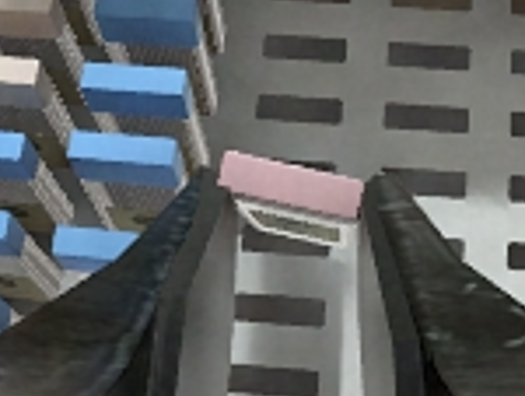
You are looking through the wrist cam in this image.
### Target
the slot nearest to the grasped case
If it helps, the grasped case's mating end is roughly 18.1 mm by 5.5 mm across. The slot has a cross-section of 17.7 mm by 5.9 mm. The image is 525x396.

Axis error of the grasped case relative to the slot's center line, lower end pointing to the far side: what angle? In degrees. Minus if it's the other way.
13.3

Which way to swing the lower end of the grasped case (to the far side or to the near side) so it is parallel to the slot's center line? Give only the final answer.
Near side

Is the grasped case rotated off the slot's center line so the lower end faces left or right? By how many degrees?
Right, 1.7 deg

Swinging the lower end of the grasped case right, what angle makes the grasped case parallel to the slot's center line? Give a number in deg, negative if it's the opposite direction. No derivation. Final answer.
-1.7

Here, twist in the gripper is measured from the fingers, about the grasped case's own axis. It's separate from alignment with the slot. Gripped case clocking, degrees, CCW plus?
-12.3°

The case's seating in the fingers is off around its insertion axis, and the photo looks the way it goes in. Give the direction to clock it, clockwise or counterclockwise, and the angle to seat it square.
counterclockwise, 12.3°

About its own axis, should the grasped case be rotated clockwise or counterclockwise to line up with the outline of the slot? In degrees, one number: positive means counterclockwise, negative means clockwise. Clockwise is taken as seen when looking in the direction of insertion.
8.2

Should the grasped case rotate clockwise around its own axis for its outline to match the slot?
No
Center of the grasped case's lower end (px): (306, 226)
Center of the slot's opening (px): (286, 240)
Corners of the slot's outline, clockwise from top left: (243, 222), (332, 229), (330, 258), (239, 251)
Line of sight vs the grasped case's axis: 4.4 deg
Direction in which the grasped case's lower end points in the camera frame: [0.06, 0.22, 0.97]
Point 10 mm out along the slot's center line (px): (284, 225)
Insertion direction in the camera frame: [0.05, 0.44, 0.90]
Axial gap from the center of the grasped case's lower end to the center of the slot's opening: 8.1 mm
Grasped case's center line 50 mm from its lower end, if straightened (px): (299, 124)
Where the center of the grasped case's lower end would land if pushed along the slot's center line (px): (307, 238)
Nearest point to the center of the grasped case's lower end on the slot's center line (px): (284, 228)
